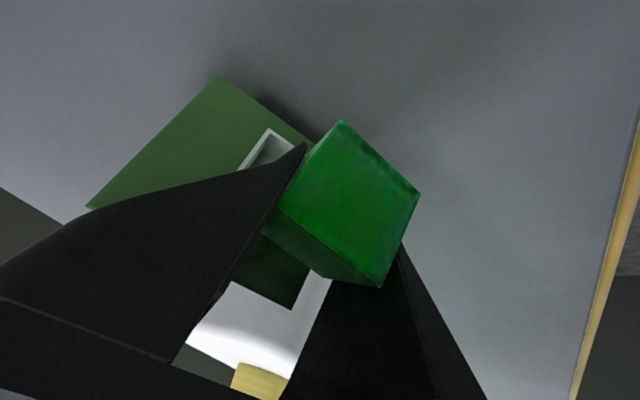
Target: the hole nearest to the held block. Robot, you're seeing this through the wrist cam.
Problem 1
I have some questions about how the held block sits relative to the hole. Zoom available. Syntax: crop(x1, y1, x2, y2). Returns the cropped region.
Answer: crop(130, 60, 470, 400)
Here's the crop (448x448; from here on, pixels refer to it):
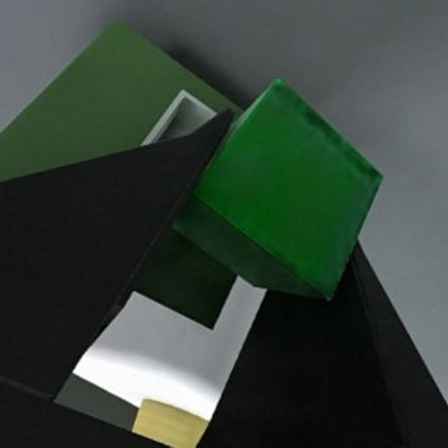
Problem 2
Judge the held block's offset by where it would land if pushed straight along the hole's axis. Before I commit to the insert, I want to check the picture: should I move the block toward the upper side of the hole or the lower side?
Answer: Move it toward the upper side in the picture.
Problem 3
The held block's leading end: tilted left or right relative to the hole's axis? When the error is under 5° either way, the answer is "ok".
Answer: ok
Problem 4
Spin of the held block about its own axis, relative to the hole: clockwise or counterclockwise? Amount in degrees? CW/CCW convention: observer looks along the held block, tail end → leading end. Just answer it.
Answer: 5.8° clockwise
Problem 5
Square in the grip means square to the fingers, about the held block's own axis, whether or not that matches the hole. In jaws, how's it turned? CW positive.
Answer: +5.8°
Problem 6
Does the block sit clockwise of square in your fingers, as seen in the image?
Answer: Yes
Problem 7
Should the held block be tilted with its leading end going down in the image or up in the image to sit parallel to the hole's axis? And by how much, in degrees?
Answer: 1.3° down
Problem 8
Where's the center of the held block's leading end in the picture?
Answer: (238, 207)
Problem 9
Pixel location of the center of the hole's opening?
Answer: (206, 167)
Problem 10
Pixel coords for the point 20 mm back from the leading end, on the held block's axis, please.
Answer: (265, 197)
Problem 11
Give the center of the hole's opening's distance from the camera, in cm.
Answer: 11.1 cm
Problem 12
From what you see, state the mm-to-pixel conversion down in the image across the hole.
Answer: 2.7
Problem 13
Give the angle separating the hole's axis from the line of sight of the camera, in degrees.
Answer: 24.1
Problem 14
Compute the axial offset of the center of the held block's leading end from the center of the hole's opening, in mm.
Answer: 4
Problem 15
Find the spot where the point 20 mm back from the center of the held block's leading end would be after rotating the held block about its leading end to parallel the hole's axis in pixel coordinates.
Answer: (265, 196)
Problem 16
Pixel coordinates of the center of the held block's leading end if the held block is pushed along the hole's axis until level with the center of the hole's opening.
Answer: (233, 209)
